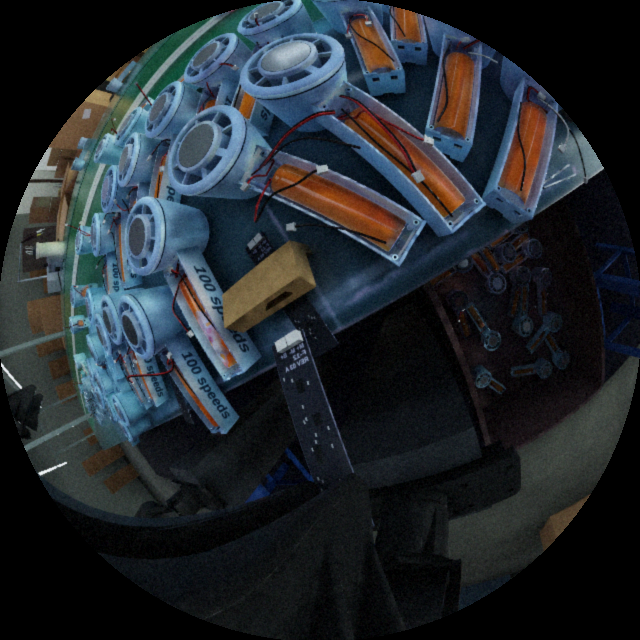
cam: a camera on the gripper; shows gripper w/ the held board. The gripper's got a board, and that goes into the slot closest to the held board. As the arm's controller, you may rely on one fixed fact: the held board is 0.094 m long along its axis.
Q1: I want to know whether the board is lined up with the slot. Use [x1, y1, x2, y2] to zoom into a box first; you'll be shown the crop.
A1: [150, 230, 450, 530]
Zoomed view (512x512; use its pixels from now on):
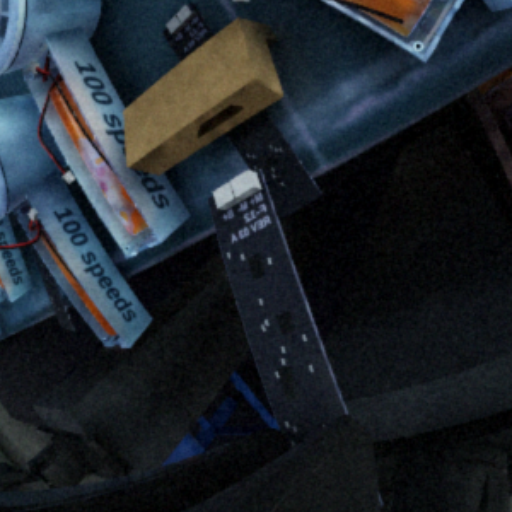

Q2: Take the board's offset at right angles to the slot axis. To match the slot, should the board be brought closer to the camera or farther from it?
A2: Farther

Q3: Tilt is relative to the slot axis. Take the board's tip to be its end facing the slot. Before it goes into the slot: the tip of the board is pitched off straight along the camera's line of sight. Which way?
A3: Away from the lens

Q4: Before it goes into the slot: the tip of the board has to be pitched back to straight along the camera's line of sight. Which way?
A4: Toward the lens

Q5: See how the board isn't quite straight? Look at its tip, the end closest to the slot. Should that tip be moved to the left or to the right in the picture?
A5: Right

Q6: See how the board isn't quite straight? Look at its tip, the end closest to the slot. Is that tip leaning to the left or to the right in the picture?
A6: Left

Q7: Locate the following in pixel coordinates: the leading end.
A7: (228, 182)

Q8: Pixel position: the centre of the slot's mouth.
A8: (215, 121)

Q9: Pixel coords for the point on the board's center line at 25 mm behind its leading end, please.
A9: (254, 270)

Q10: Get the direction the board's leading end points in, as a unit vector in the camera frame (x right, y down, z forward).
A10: [-0.32, -0.84, 0.43]

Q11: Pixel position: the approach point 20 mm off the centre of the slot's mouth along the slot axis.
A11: (227, 178)

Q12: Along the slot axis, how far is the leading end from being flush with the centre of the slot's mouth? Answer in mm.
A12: 23.9 mm

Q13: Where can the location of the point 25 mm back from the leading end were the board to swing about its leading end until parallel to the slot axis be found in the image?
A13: (249, 272)

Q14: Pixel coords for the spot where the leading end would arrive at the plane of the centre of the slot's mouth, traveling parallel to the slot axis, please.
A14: (213, 111)
